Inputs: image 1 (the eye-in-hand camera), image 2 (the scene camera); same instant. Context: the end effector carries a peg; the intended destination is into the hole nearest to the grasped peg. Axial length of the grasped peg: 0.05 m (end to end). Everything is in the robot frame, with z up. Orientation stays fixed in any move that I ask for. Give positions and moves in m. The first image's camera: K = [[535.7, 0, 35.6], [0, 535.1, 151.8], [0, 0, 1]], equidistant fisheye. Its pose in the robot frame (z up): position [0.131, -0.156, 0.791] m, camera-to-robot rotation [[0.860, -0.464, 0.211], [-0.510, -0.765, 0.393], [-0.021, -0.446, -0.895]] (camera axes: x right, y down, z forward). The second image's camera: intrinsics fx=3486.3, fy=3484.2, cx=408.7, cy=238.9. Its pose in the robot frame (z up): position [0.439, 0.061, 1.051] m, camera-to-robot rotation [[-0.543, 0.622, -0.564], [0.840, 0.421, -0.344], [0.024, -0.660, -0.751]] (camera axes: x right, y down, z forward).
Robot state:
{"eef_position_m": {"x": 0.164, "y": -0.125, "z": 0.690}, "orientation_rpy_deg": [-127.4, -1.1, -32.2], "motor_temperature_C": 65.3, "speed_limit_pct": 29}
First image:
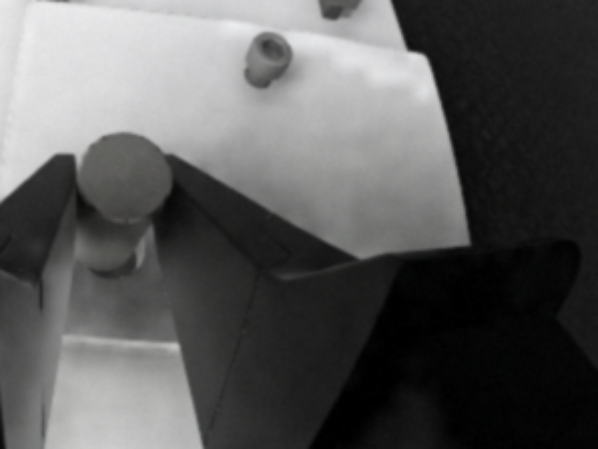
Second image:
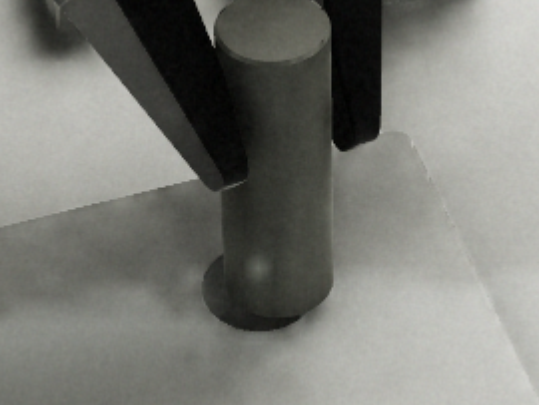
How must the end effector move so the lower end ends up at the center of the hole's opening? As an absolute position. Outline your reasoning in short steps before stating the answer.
Now at {"x": 0.164, "y": -0.125, "z": 0.690}
Move by {"x": 0.002, "y": -0.002, "z": -0.001}
x: 0.164 + 0.002 = 0.166
y: -0.125 - 0.002 = -0.127
z: 0.690 - 0.001 = 0.689
Answer: {"x": 0.166, "y": -0.127, "z": 0.689}
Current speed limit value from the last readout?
29%
